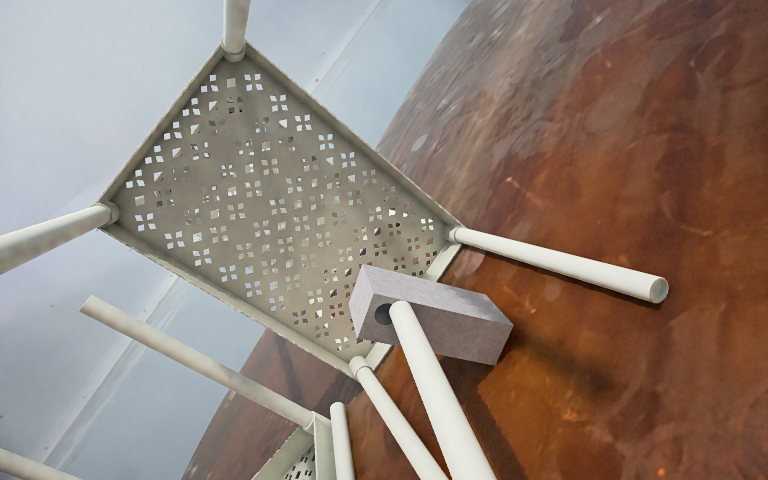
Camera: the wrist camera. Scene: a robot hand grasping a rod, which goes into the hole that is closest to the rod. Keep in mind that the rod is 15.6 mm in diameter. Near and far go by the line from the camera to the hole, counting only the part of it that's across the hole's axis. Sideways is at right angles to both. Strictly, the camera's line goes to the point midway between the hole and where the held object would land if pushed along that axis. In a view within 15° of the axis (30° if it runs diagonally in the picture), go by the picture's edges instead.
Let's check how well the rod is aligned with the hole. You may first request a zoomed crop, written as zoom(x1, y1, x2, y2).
zoom(340, 260, 440, 360)
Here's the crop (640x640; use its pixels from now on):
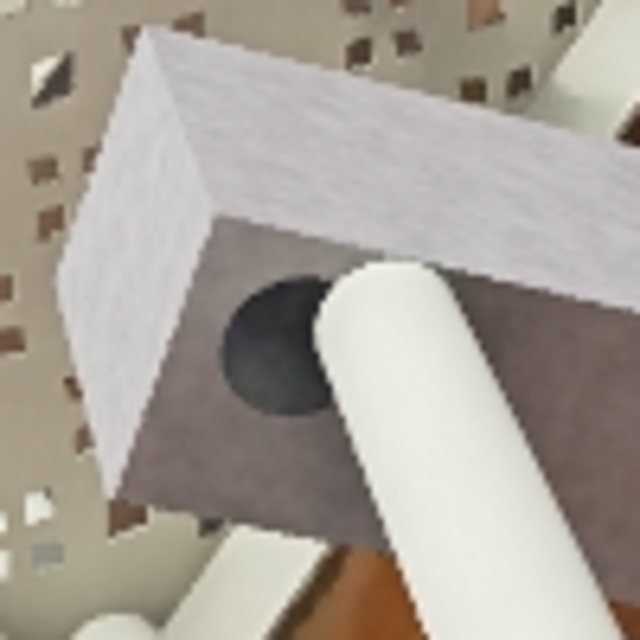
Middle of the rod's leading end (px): (387, 325)
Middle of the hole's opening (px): (297, 347)
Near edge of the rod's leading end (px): (361, 265)
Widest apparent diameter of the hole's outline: 157 px
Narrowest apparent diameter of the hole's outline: 135 px
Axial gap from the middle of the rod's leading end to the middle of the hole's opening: 0.2 mm
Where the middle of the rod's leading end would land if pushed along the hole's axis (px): (386, 324)

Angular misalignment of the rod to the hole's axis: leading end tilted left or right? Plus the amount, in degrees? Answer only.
Right, 1°

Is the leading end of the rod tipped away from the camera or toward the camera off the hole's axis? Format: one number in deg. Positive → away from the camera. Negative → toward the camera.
1

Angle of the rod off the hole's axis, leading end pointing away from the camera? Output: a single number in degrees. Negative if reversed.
1
